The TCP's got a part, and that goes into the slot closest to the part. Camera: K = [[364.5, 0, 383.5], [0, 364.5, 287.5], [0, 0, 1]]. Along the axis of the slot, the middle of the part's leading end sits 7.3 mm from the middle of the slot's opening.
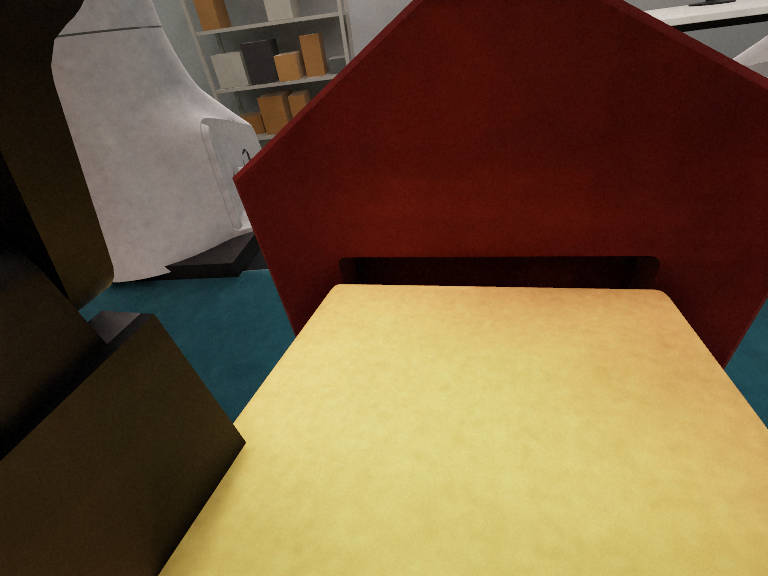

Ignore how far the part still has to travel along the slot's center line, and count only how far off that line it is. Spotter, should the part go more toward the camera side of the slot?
Yes
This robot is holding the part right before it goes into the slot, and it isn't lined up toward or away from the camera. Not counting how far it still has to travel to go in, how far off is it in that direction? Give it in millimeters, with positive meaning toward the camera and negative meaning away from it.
-2 mm
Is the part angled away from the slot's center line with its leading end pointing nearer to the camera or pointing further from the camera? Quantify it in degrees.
7 degrees further
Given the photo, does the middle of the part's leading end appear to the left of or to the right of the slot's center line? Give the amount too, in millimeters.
0 mm
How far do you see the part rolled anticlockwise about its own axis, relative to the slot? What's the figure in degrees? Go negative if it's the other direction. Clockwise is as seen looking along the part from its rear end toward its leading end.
0
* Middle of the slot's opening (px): [481, 294]
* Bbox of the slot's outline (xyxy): [336, 255, 663, 334]
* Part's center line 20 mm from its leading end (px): [478, 387]
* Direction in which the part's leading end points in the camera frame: [0.23, -0.50, 0.83]
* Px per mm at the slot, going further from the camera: 3.3
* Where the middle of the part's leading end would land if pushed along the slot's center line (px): [480, 302]
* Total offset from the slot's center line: 2 mm
